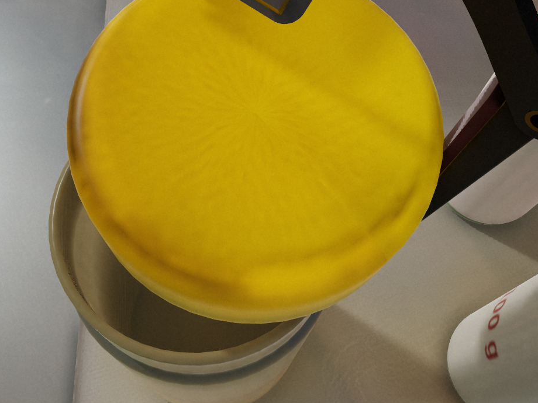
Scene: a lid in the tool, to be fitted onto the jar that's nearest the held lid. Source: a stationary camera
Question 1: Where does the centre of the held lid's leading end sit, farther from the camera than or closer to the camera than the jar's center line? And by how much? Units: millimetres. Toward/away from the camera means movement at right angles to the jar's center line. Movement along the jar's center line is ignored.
11 mm farther

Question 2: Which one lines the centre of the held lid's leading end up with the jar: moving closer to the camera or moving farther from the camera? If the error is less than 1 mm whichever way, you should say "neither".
Closer

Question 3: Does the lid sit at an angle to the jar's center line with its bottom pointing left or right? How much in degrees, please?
1 deg left

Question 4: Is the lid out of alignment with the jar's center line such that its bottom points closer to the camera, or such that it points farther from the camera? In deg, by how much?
3 deg farther

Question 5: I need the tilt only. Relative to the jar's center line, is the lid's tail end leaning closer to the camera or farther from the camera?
Closer

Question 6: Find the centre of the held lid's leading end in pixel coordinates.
x=252, y=159

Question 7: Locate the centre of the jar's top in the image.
x=196, y=215

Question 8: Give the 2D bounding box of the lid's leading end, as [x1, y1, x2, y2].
[86, 18, 416, 323]

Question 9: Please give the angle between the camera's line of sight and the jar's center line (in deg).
21

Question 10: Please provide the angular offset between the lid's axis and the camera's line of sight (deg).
23

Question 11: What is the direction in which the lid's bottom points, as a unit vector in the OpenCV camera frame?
[-0.03, 0.30, 0.95]

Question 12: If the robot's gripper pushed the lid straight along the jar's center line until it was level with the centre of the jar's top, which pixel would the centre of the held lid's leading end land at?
x=250, y=179
